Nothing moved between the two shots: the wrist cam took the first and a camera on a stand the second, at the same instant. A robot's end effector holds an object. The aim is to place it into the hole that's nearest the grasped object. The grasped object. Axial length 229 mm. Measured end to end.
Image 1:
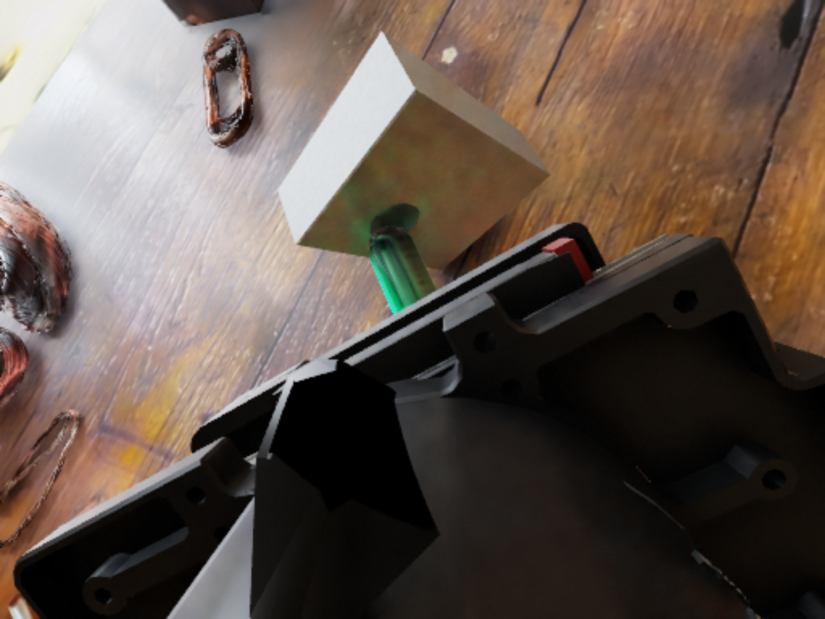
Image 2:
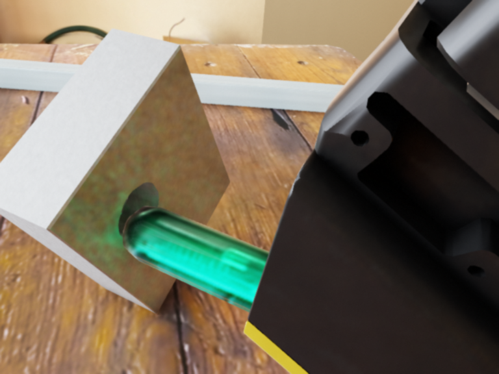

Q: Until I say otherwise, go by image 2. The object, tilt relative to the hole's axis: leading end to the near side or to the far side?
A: near side
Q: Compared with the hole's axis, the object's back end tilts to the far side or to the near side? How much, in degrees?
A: far side, 1.9°
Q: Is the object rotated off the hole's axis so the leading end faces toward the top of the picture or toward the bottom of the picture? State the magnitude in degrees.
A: up, 0.9°
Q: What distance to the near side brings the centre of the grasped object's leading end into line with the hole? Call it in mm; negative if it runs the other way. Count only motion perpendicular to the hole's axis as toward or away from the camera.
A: -3.3
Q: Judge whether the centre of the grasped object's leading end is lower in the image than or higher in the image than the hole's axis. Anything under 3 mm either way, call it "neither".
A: lower
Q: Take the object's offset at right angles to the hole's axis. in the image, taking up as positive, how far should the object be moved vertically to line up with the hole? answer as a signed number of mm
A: +5.1 mm
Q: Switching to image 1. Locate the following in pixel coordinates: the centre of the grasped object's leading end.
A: (383, 233)
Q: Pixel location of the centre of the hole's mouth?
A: (394, 222)
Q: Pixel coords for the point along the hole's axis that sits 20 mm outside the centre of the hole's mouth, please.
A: (413, 263)
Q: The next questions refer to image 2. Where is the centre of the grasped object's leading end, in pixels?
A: (131, 225)
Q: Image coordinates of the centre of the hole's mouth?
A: (139, 212)
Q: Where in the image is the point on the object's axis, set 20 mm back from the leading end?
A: (182, 248)
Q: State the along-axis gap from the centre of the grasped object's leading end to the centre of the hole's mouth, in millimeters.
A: 1.2 mm
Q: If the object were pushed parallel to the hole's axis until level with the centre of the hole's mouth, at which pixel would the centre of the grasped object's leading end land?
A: (128, 224)
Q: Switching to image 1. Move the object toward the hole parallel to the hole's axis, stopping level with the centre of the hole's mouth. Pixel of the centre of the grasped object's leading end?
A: (382, 231)
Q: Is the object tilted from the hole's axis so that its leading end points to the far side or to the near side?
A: near side
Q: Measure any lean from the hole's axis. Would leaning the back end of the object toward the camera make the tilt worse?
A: No
